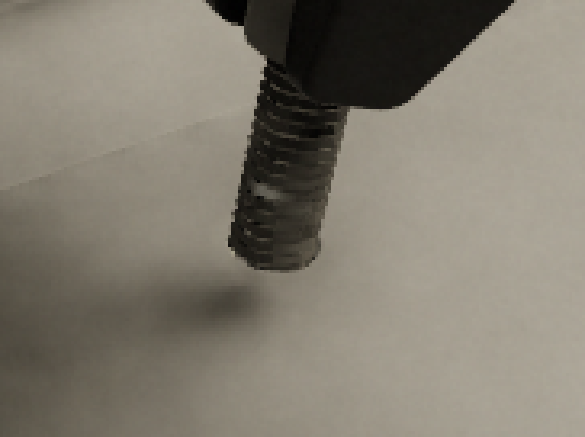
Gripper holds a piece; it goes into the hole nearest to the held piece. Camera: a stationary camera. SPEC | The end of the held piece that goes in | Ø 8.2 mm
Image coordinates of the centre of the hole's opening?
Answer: [274, 242]
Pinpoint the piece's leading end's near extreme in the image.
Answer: [270, 272]
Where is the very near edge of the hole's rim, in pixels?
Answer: [273, 270]
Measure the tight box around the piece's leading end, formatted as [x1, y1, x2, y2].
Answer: [227, 229, 313, 273]
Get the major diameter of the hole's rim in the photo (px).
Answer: 91
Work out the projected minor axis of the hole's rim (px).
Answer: 53
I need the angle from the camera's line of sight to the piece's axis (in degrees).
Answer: 61.9
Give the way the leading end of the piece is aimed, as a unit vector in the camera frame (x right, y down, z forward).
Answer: [-0.19, 0.82, 0.53]
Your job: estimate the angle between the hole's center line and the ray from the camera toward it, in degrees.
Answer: 53.9
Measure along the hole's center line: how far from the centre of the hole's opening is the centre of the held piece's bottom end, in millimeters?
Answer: 5.5 mm
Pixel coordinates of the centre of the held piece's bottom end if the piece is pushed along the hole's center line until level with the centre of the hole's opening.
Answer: [268, 297]
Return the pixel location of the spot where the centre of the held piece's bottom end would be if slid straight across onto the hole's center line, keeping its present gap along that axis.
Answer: [276, 196]
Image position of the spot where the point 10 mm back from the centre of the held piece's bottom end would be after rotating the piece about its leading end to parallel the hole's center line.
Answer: [274, 160]
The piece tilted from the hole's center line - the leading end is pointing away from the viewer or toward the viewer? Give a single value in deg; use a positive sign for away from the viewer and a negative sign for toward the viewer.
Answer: -8.0
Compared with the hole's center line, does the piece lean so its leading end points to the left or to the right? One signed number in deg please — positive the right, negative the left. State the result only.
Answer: -9.0
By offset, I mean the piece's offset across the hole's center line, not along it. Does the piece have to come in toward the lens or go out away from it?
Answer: out
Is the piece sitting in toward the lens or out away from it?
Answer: in
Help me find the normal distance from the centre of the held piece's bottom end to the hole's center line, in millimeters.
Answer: 8.8
